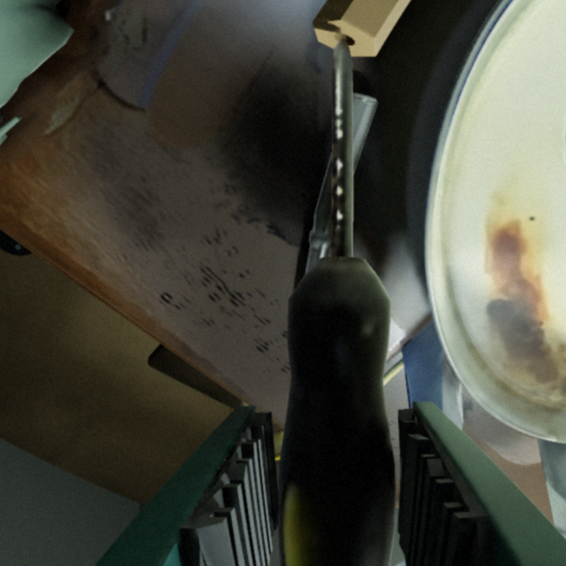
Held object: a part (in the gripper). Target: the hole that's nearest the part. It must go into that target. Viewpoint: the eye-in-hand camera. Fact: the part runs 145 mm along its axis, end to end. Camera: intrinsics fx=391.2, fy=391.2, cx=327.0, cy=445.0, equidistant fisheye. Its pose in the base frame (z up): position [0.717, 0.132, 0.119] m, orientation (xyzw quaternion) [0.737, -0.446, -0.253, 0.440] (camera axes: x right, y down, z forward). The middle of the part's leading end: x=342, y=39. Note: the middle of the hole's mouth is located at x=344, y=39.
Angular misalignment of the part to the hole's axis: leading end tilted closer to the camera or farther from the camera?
farther
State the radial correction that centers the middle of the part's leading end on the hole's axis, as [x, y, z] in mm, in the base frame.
[-1.9, -0.7, -3.3]
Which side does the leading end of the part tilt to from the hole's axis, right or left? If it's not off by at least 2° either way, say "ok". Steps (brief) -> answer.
Leading end at x=342, y=39
50 mm back along its center line: x=338, y=241
If it were straight, that would be at x=246, y=228
The difference has a component of 85.3 px right
At about 4.95 px/mm, that's 85.3 / 4.95 = 17.2 mm
Its rear end leans asin(17.2 / 50) = 20° that way, so its leading end points left
Answer: left
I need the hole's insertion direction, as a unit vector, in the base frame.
[0.86, 0.00, -0.51]
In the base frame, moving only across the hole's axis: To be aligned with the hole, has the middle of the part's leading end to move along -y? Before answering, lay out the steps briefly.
Move right ≈ 0.5 mm, along [0.04, -1.00, 0.06]
Move farther from the camera ≈ 3.9 mm, along [-0.51, -0.07, -0.86]
y: 0.5 × -1.0 + 3.9 × -0.07 = -0.8 mm
Answer: yes
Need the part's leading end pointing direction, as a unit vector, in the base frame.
[0.68, 0.33, -0.65]
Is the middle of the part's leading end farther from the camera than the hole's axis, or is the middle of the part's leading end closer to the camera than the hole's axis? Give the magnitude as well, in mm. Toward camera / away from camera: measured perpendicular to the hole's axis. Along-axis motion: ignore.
3.9 mm closer
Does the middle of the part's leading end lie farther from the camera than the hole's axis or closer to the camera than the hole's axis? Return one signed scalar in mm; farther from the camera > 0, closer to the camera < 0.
-3.9
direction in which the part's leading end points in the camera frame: [0.02, -0.94, -0.35]
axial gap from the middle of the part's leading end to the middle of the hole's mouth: 2.6 mm
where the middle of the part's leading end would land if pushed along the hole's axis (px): x=346, y=31
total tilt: 23°
